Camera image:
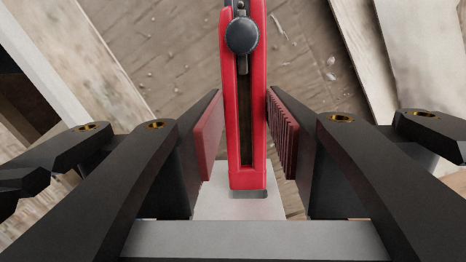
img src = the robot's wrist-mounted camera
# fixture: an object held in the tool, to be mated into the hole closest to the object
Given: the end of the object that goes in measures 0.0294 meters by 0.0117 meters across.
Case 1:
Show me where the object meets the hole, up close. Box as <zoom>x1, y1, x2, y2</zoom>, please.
<zoom>170, 80, 340, 250</zoom>
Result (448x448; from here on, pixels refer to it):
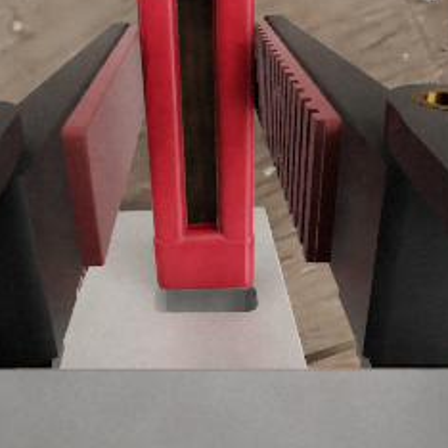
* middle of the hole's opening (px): (205, 297)
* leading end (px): (205, 281)
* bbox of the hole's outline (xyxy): [151, 283, 259, 313]
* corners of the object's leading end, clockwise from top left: (159, 272), (249, 270), (253, 292), (157, 293)
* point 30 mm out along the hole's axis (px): (200, 206)
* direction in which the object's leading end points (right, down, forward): [0.06, 0.94, 0.34]
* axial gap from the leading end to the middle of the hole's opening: 1.0 mm
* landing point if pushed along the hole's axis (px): (205, 284)
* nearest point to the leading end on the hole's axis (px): (204, 295)
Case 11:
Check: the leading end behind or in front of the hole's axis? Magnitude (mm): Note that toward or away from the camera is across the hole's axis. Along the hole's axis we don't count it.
behind, 6.3 mm
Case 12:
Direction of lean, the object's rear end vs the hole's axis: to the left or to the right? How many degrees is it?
right, 1°
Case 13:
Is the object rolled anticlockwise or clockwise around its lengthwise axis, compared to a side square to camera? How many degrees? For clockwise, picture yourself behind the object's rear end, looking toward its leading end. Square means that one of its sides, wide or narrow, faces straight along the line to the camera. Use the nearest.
0°
